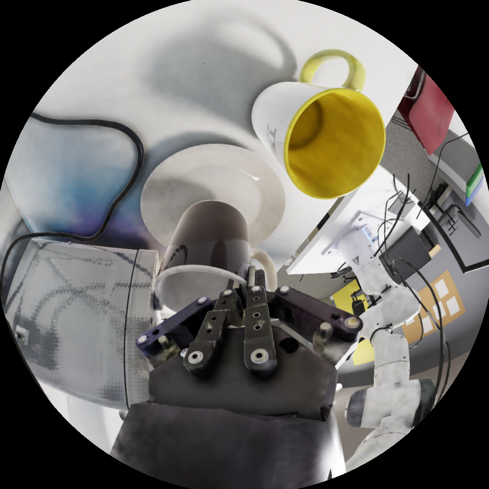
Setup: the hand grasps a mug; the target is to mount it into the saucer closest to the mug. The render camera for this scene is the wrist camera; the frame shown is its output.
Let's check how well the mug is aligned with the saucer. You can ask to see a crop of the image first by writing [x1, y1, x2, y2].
[100, 90, 380, 370]
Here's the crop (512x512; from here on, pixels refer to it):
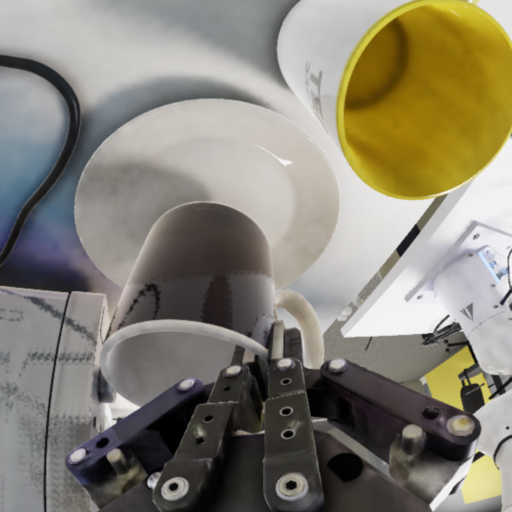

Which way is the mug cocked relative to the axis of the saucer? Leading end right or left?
Right

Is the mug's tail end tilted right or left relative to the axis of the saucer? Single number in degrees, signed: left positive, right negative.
8

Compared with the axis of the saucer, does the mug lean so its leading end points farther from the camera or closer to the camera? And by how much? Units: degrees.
Farther, 10°

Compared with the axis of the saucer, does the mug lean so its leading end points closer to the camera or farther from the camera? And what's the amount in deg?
Farther, 10°

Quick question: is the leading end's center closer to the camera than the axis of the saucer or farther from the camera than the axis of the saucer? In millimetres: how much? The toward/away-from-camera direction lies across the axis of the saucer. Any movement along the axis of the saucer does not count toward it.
Farther, 10.4 mm

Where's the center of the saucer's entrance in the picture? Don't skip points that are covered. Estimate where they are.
[209, 232]

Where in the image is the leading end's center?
[208, 255]

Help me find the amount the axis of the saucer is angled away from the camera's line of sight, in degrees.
42°

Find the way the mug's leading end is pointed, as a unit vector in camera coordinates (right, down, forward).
[-0.03, -0.66, 0.75]

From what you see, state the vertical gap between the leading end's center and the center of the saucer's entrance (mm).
11.9 mm

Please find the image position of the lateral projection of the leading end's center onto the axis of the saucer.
[209, 244]

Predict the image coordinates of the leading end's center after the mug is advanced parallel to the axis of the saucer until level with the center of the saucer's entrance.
[207, 243]
